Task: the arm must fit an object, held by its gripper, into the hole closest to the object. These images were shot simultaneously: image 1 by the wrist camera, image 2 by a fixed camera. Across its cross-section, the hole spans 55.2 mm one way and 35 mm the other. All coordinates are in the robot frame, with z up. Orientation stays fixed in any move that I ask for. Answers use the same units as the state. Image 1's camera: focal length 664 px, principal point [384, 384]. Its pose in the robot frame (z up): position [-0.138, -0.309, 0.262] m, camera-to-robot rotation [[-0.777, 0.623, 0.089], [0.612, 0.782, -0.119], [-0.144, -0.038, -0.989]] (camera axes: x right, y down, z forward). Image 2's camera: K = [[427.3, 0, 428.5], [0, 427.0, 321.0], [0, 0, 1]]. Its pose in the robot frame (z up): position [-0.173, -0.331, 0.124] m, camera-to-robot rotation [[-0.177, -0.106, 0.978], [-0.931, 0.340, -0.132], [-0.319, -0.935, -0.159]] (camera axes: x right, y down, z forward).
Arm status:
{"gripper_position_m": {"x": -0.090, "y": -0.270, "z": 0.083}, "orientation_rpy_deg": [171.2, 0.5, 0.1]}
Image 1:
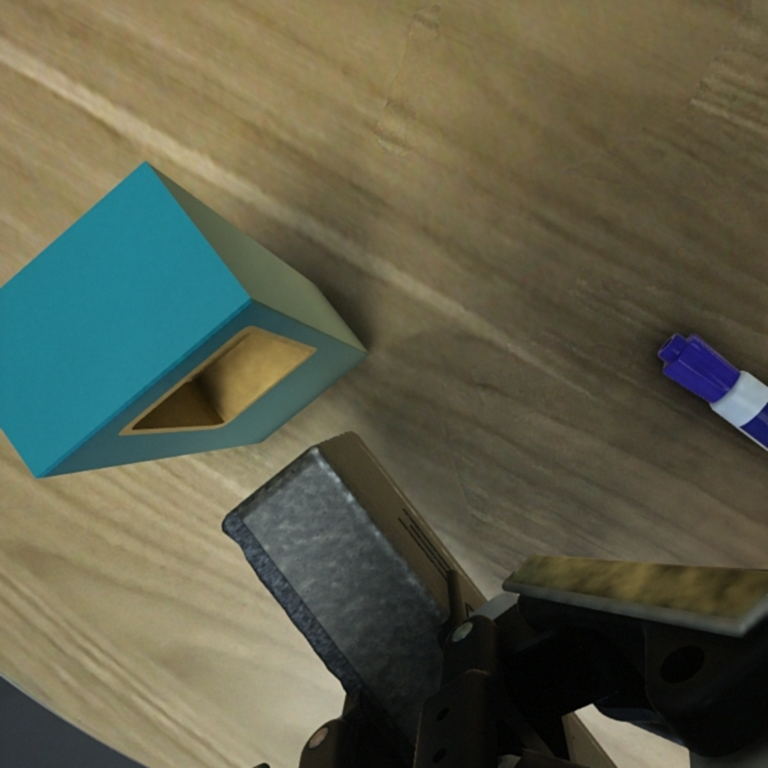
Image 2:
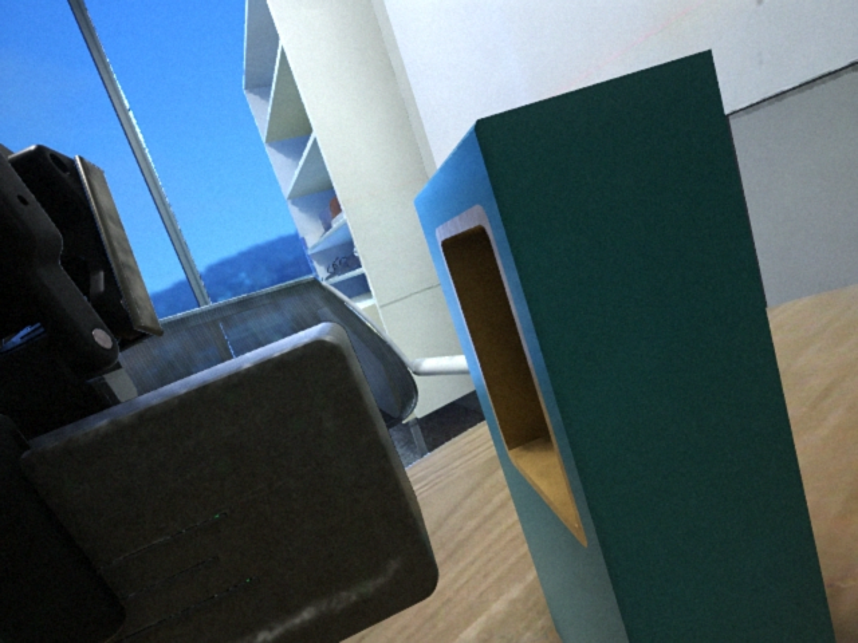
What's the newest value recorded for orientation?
[171.2, 0.5, 0.1]
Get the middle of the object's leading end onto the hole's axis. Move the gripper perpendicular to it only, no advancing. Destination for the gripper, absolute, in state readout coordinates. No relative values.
{"x": -0.092, "y": -0.270, "z": 0.089}
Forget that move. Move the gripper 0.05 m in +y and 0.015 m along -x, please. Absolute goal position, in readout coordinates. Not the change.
{"x": -0.105, "y": -0.220, "z": 0.083}
